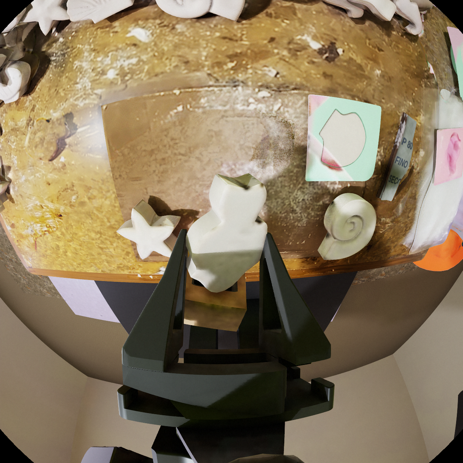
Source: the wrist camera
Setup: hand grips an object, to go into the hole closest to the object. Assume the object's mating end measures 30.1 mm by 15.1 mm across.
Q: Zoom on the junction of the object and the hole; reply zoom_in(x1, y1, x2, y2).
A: zoom_in(110, 140, 310, 340)
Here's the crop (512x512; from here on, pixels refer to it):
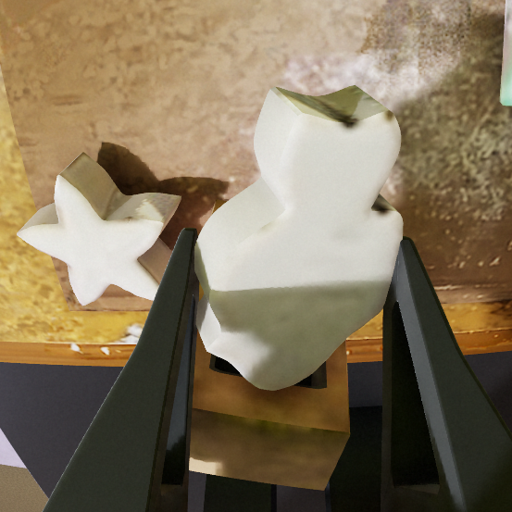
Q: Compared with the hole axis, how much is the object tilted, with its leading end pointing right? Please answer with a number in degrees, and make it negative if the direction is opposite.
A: -1
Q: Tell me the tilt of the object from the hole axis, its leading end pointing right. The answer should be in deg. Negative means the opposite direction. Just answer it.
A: -1
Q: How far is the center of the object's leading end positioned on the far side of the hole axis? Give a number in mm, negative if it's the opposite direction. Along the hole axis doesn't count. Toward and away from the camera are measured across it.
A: -9.6
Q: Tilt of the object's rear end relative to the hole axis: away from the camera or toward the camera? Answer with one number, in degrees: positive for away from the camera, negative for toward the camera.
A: -1
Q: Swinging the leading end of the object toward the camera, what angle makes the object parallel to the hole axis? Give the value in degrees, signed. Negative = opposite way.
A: 1
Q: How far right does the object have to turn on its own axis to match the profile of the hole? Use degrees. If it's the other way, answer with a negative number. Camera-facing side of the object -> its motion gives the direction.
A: -25
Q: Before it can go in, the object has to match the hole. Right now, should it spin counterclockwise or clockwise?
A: clockwise
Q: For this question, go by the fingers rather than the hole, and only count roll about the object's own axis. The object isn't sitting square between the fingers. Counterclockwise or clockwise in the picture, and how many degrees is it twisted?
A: Counterclockwise, 20°
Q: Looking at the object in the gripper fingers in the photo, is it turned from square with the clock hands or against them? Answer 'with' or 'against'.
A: against
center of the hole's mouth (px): (269, 357)
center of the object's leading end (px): (268, 372)
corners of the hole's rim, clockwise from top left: (219, 328), (322, 345), (321, 387), (211, 369)
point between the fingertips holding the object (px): (296, 241)
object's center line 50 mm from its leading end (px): (306, 228)
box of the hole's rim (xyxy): [211, 328, 322, 387]
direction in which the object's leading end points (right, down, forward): [-0.22, 0.81, 0.55]
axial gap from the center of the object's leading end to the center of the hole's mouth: 4.0 mm
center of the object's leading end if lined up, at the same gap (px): (271, 348)
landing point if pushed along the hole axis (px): (266, 381)
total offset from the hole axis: 9.6 mm
